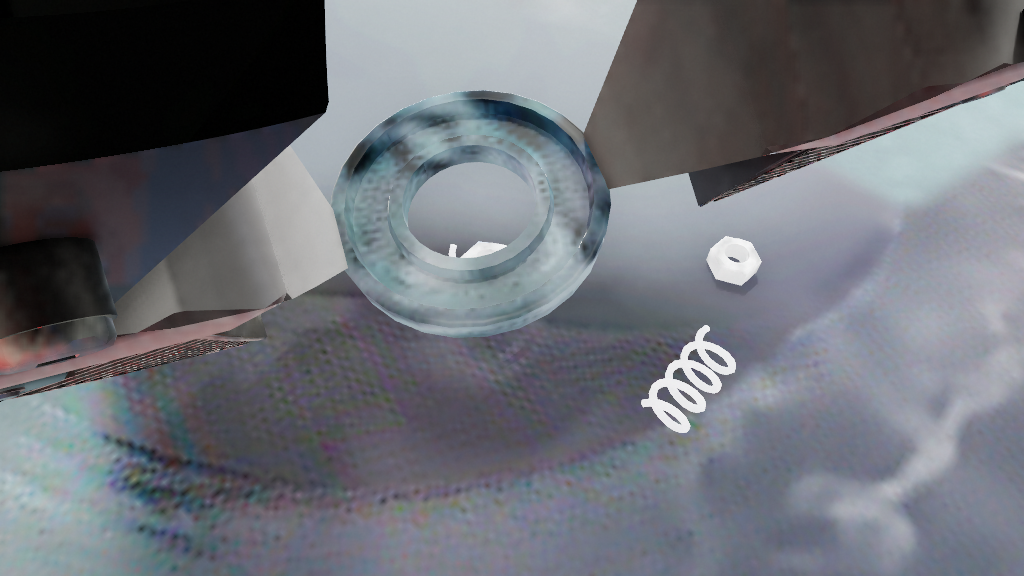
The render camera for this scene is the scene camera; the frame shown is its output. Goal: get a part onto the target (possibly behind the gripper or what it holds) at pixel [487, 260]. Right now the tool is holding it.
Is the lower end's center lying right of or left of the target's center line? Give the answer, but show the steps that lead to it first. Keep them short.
Lower end at (472, 214), target at (487, 260)
Gap along the axis ≈ 7.2 mm
Pushed straight on, it lands at (472, 241)
Its miss has a component of 15.3 px left
Scale that way ≈ 5.48 px/mm
Offset = 15.3 / 5.48 = 2.8 mm
=> Left
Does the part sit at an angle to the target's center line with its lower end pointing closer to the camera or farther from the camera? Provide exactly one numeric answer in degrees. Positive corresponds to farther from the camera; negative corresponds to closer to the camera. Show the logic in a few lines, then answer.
Lower end at (472, 214)
10 mm back along its center line: (465, 181)
If it were straight, that would be at (472, 173)
The difference has a component of 7.5 px closer to the camera
At about 4.28 px/mm, that's 7.5 / 4.28 = 1.8 mm
Its top leans asin(1.8 / 10) = 10° that way, so its lower end points farther from the camera
=> 10
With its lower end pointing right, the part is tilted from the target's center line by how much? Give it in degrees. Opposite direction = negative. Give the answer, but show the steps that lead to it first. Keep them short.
Lower end at (472, 214)
10 mm back along its center line: (465, 181)
If it were straight, that would be at (472, 173)
The difference has a component of 6.4 px left
At about 6.09 px/mm, that's 6.4 / 6.09 = 1.1 mm
Its top leans asin(1.1 / 10) = 6° that way, so its lower end points right
=> 6
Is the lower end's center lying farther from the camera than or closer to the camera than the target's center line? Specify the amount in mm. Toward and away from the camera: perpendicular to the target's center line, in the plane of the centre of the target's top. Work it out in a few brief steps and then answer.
Lower end at (472, 214), target at (487, 260)
Gap along the axis ≈ 7.2 mm
Pushed straight on, it lands at (472, 241)
Its miss has a component of 18.6 px farther from the camera
Scale that way ≈ 4.19 px/mm
Offset = 18.6 / 4.19 = 4.4 mm
=> Farther, 4.4 mm
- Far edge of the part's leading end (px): (471, 110)
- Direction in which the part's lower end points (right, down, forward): [0.06, 0.45, 0.89]
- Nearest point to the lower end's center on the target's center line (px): (488, 234)
